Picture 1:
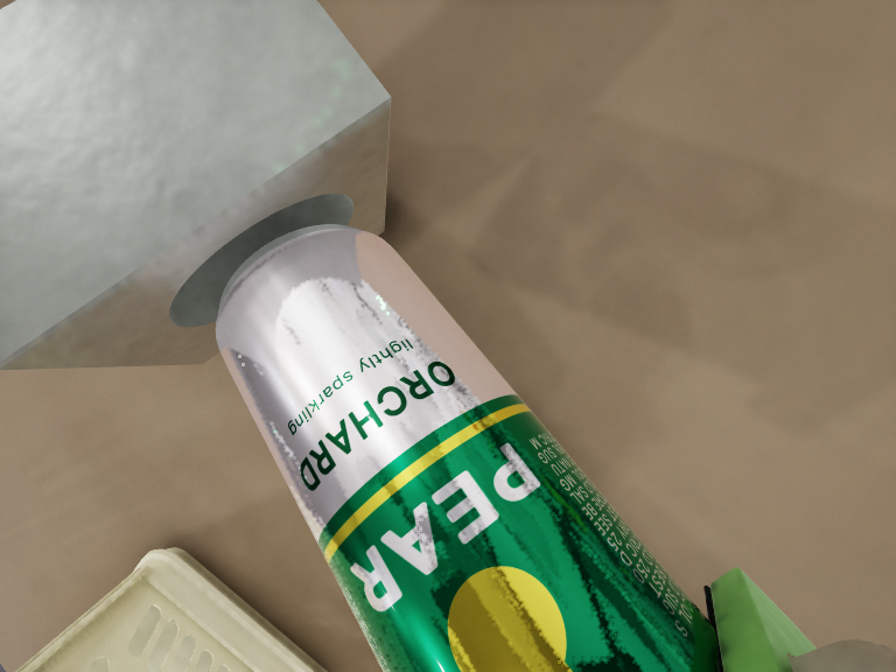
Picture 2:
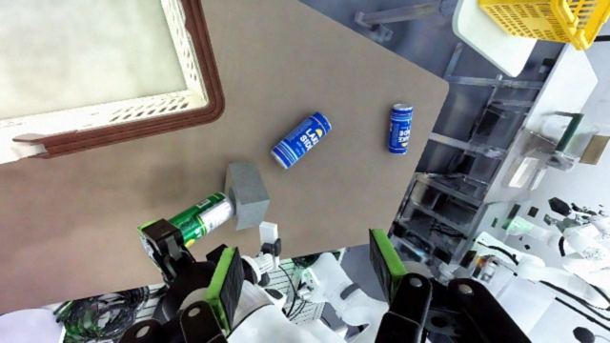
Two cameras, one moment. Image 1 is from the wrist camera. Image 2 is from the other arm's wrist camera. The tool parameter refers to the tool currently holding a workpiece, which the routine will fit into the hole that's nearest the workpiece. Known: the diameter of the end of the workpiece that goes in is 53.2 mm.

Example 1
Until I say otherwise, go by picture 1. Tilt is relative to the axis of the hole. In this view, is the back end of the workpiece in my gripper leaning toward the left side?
Yes
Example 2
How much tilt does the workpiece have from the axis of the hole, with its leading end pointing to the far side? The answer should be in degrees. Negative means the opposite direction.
26.7
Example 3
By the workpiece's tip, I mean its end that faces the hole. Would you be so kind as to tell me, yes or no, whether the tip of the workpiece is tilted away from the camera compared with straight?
Yes
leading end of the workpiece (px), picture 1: (308, 294)
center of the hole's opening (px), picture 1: (270, 263)
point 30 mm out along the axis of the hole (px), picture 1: (339, 347)
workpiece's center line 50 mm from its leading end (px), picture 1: (405, 437)
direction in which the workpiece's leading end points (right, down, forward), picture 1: [-0.58, -0.71, 0.40]
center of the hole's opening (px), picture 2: (232, 201)
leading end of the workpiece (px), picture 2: (225, 203)
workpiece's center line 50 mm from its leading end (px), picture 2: (201, 218)
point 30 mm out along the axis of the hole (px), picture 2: (215, 204)
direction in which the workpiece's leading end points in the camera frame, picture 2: [0.56, -0.41, 0.72]
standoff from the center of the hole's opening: 12.9 mm
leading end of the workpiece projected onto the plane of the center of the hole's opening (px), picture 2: (232, 202)
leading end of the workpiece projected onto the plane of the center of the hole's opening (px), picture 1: (278, 257)
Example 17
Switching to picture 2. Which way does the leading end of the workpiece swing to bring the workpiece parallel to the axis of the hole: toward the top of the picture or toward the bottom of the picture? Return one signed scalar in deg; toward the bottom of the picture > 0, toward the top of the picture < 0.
20.5
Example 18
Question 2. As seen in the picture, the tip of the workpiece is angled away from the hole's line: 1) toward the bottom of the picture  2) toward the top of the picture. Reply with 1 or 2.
2
